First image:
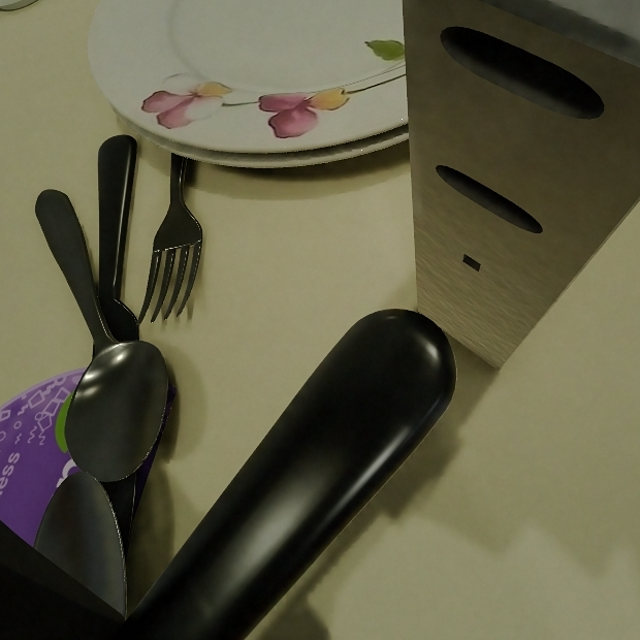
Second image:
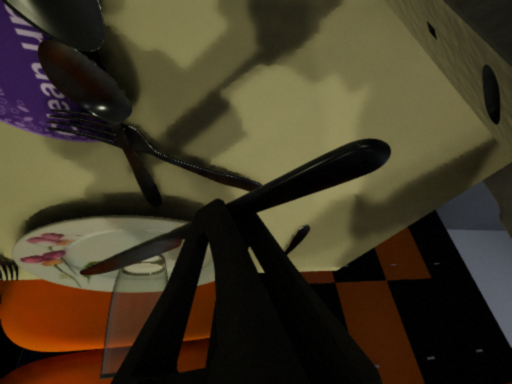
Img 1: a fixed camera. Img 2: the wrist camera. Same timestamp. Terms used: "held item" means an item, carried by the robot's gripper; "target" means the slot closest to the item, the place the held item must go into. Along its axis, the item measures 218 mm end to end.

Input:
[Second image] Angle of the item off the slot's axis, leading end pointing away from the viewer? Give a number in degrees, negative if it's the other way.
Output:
-2

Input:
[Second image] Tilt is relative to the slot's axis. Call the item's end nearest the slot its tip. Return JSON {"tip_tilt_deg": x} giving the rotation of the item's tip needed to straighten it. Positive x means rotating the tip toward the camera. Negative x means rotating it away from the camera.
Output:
{"tip_tilt_deg": -2}

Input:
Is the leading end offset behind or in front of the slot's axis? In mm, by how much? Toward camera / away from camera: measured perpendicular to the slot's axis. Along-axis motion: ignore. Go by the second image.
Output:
behind, 6.7 mm

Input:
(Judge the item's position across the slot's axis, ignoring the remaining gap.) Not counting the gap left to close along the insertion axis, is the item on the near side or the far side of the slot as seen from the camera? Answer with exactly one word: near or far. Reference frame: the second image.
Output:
far

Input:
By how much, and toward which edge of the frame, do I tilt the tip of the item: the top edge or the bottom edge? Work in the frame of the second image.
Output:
5° toward the top edge

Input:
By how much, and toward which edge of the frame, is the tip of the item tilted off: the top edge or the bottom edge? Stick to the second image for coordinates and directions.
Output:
5° toward the bottom edge
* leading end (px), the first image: (432, 320)
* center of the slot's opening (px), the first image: (486, 198)
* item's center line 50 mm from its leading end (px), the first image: (223, 587)
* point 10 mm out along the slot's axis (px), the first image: (455, 236)
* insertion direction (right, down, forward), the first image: [0.63, -0.71, 0.32]
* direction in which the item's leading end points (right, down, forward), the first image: [0.63, -0.74, 0.23]
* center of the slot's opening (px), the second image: (491, 97)
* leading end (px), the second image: (389, 146)
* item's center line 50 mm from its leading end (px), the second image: (262, 200)
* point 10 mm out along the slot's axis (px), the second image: (444, 121)
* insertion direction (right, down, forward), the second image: [0.74, -0.43, -0.51]
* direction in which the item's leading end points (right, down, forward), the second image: [0.76, -0.35, -0.54]
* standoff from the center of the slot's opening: 24.0 mm
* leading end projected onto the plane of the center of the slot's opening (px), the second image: (482, 98)
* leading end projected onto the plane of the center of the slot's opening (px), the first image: (507, 224)

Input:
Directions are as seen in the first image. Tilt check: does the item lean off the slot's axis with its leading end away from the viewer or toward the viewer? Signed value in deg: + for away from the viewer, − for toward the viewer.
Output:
-5

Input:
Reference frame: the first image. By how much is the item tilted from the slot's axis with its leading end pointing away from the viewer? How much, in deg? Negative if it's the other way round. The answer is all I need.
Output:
-5
